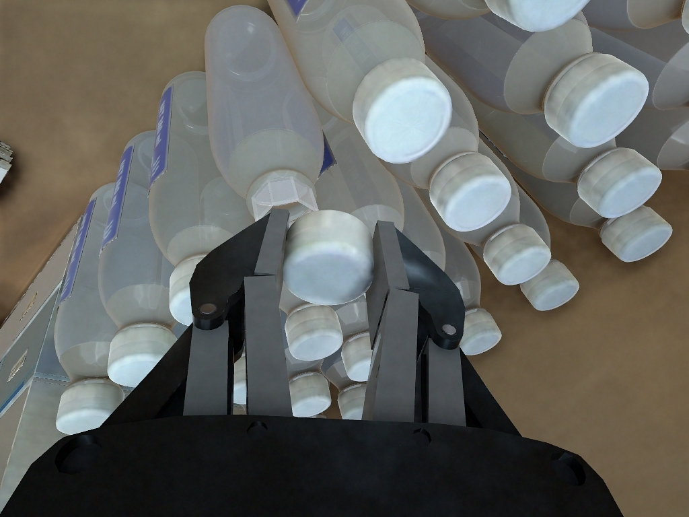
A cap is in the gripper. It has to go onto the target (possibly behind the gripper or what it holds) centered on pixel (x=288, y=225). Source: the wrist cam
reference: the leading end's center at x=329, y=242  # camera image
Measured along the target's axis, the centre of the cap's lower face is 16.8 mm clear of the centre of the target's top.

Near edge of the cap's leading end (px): x=321, y=209
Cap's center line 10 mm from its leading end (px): x=328, y=262
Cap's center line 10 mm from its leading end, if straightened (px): x=335, y=262
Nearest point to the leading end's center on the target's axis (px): x=295, y=255
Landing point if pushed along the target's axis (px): x=319, y=213

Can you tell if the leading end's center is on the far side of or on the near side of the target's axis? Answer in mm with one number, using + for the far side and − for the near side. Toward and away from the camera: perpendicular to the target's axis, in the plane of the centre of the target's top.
-1.4

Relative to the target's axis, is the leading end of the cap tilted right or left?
Right

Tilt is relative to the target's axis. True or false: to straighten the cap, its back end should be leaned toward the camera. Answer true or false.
false

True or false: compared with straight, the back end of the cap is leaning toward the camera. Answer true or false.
true
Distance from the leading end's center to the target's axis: 13.2 mm
